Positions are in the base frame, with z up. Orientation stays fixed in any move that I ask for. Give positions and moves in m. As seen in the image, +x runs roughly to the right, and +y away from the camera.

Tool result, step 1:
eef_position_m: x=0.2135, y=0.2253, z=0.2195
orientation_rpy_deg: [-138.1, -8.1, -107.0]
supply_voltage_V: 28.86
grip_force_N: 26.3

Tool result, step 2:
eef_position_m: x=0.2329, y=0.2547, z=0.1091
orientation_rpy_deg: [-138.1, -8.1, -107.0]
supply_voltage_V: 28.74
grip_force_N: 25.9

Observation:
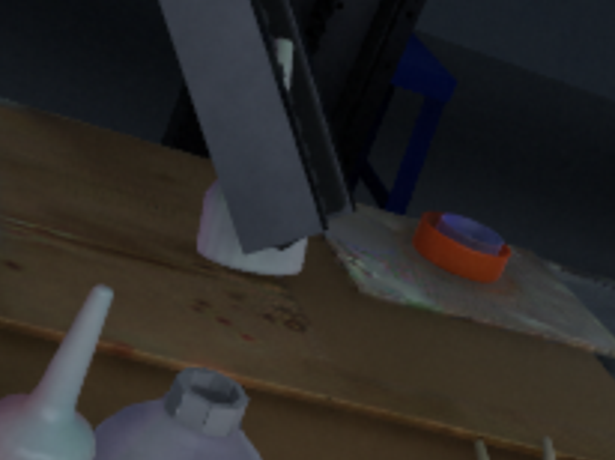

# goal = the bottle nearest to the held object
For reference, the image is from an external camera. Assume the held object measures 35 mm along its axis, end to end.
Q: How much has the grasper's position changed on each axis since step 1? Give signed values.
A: x=0.0194, y=0.0294, z=-0.1104
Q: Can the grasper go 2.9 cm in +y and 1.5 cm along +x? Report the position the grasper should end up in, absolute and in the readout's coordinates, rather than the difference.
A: x=0.2479, y=0.2837, z=0.1091
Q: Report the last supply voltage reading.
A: 28.74 V
